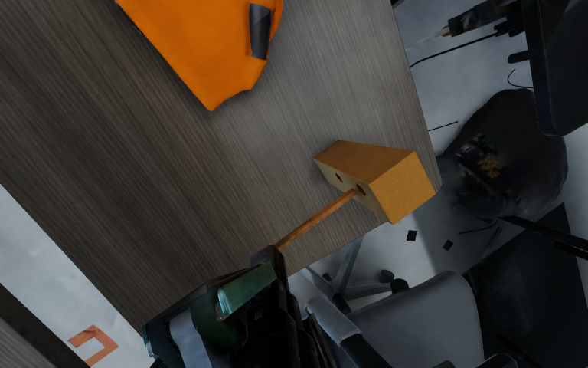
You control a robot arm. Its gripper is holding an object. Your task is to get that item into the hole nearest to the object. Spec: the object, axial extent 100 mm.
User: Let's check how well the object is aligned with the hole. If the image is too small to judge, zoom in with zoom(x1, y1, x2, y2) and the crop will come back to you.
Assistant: zoom(310, 130, 410, 230)
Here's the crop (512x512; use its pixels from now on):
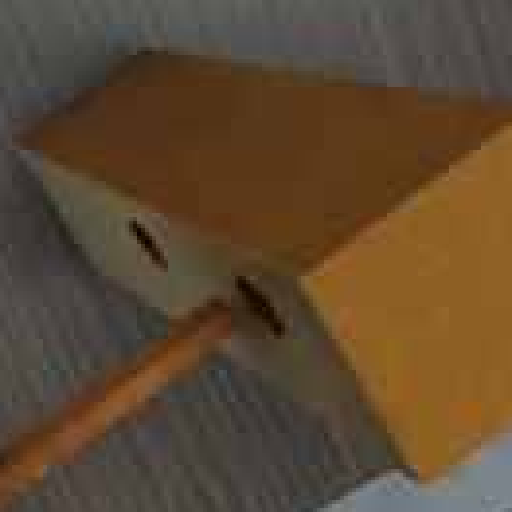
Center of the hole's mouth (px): [259, 306]
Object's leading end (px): [228, 311]
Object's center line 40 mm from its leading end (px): [24, 462]
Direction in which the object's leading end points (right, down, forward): [0.81, -0.58, 0.08]
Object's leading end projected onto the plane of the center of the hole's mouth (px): [246, 298]
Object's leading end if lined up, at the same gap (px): [241, 319]

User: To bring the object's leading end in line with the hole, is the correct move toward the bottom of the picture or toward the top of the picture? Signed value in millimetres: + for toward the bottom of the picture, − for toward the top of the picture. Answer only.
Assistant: 2.3

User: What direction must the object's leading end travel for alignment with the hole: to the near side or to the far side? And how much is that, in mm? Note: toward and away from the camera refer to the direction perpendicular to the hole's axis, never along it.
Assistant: Unclear from this view: probably between 6.0 mm to the near side and 6.0 mm to the far side. I'd look again from closer, or from another side.
